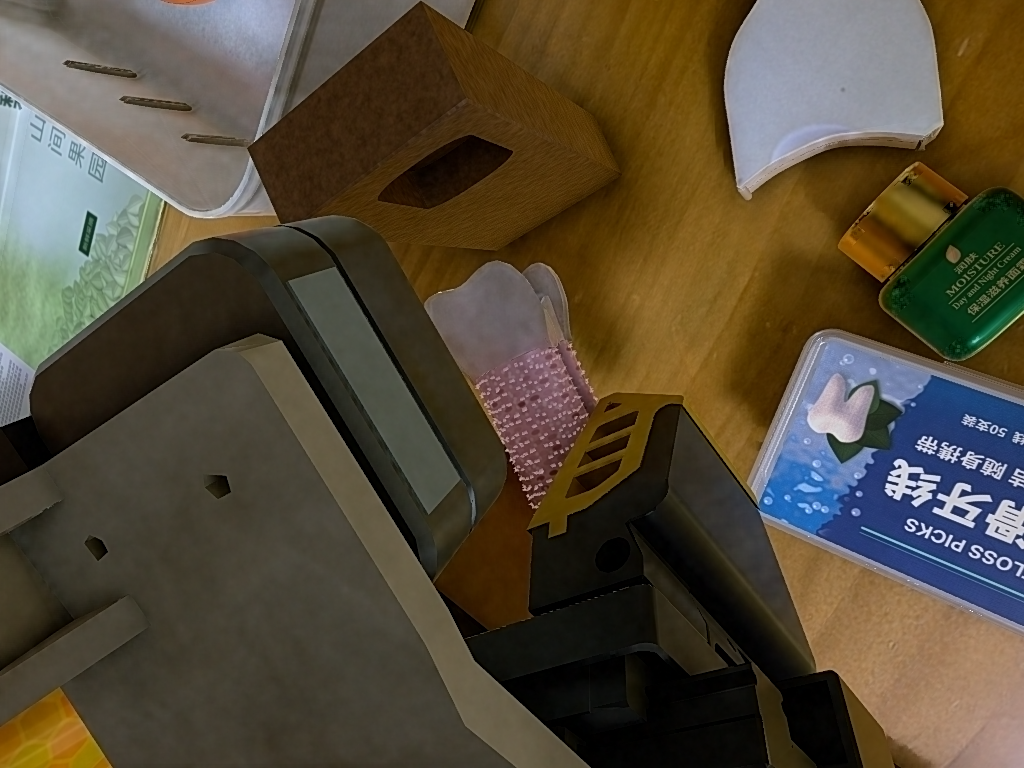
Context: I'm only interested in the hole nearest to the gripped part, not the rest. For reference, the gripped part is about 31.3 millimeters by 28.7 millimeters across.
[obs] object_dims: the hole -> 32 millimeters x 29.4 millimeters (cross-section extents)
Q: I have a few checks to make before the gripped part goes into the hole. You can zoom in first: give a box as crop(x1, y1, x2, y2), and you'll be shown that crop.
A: crop(180, 0, 740, 560)
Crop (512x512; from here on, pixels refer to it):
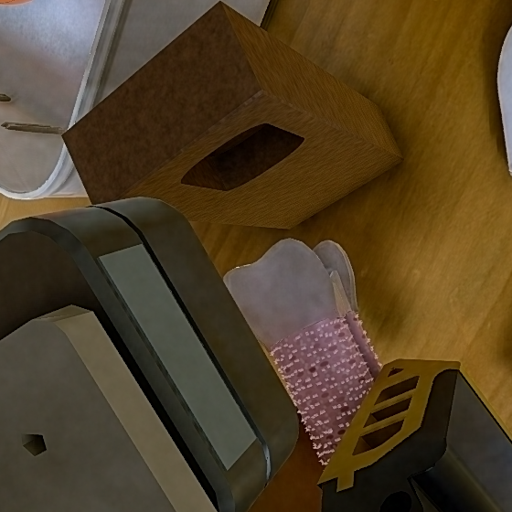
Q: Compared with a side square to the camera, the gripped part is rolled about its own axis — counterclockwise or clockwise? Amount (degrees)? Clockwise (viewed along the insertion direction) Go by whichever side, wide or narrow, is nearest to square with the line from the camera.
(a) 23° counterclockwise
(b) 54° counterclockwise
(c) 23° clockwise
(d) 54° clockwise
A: a
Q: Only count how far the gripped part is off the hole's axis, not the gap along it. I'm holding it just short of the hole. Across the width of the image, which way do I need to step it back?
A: To the right.
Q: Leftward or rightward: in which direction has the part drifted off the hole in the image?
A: Leftward
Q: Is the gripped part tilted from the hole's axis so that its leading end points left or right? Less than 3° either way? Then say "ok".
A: ok
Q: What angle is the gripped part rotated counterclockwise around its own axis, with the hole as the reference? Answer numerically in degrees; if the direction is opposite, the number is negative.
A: -1
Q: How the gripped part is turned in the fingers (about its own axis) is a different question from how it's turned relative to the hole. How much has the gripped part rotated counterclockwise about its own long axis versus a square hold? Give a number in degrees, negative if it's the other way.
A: -1
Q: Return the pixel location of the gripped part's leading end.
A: (278, 255)
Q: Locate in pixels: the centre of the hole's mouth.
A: (244, 160)
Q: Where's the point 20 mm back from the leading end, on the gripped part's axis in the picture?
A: (308, 320)
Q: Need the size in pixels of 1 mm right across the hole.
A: 3.6
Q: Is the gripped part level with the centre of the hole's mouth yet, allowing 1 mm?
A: no
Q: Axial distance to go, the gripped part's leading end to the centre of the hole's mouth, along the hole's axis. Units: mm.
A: 27.4 mm
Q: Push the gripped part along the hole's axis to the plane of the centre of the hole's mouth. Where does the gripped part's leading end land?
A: (237, 166)
